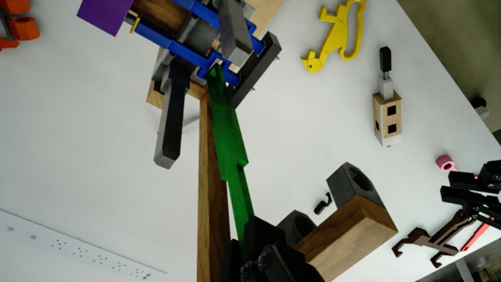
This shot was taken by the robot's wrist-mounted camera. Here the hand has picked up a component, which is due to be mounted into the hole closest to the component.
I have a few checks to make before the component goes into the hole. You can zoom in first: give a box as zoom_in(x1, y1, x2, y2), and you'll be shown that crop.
zoom_in(150, 40, 250, 140)
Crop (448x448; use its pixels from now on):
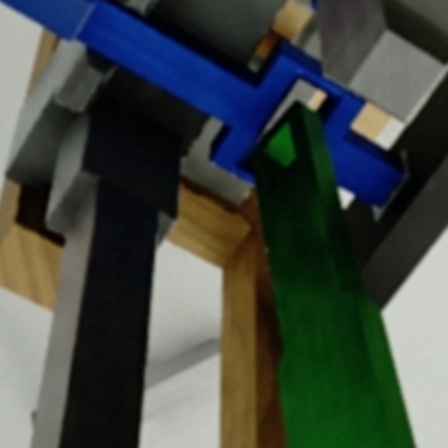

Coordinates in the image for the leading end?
[282, 122]

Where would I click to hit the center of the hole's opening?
[287, 132]

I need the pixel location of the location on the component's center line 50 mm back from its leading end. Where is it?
[321, 307]

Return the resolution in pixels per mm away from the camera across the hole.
5.8

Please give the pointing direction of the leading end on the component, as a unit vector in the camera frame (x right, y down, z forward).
[-0.18, -0.65, 0.74]

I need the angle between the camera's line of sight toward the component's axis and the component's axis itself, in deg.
30 degrees

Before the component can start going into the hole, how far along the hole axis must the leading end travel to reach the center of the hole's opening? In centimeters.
0.1 cm

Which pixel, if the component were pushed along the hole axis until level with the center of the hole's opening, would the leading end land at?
[282, 119]

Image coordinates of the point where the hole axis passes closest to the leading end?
[288, 135]

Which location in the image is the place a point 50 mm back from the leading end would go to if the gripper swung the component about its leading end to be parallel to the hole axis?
[290, 290]

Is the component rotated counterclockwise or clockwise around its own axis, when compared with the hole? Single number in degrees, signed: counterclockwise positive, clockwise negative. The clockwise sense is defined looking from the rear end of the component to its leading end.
-7

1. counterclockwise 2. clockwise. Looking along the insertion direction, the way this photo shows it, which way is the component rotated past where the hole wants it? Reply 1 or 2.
2

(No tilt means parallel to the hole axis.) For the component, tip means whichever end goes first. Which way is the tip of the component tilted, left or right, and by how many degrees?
Left, 4 degrees

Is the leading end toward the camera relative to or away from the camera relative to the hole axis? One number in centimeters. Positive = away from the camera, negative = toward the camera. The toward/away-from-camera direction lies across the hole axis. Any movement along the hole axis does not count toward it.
-0.2

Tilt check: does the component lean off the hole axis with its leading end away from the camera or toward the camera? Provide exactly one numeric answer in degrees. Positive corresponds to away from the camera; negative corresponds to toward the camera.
-3

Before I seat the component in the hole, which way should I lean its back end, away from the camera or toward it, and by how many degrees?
Toward the camera, by 3 degrees.
